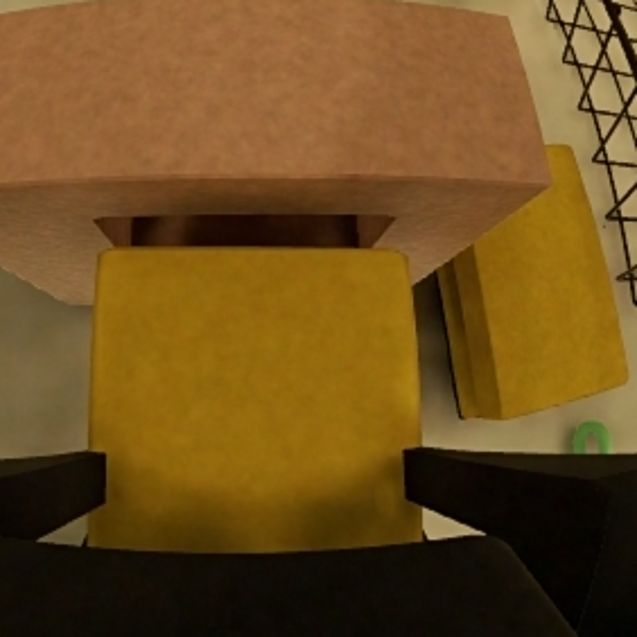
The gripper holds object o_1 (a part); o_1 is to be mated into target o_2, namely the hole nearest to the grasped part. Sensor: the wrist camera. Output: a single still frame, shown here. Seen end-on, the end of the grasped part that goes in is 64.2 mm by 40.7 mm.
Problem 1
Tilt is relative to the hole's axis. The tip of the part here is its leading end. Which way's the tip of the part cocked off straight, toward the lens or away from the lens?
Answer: Away
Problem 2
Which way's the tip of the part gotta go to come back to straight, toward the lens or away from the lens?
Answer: Toward
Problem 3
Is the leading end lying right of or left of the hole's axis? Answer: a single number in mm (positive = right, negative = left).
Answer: +1.7
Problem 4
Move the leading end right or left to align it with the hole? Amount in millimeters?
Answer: left, 1.7 mm
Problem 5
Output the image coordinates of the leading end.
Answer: (252, 273)
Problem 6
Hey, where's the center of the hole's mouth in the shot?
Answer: (244, 243)
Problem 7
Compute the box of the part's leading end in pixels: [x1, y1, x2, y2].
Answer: [98, 243, 406, 295]
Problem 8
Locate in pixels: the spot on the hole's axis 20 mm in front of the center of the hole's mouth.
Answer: (245, 325)
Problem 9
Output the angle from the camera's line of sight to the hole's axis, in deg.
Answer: 73°
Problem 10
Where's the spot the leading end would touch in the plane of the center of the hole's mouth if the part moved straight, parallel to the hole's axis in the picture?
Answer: (251, 241)
